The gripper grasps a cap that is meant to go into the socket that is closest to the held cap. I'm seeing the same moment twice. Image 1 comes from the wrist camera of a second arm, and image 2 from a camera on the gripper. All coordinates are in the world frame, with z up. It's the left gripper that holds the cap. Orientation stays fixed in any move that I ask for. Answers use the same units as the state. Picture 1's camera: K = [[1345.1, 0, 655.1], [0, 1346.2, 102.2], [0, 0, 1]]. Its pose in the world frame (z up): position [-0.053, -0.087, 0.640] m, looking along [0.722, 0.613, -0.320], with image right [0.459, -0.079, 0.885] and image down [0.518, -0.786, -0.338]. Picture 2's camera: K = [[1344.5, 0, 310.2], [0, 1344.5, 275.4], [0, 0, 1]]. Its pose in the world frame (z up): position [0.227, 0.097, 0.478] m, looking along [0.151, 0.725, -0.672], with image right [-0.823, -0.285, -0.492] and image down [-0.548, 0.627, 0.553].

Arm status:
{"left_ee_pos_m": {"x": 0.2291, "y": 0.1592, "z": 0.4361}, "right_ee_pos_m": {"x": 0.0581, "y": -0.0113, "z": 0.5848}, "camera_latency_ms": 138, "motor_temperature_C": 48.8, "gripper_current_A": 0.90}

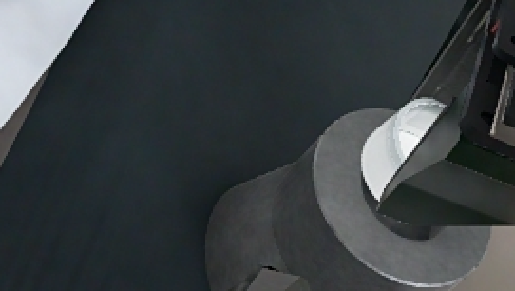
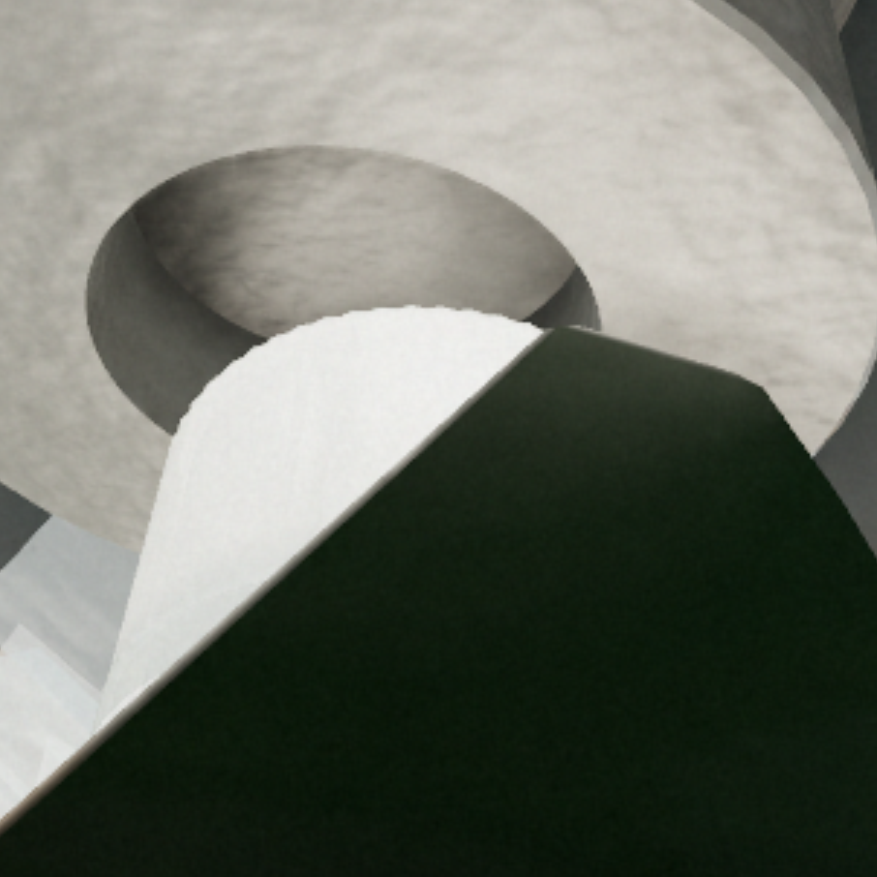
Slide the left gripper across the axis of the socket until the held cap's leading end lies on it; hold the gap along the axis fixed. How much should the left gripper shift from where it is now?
{"x": 0.0059, "y": -0.0006, "z": 0.0027}
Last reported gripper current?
0.90 A
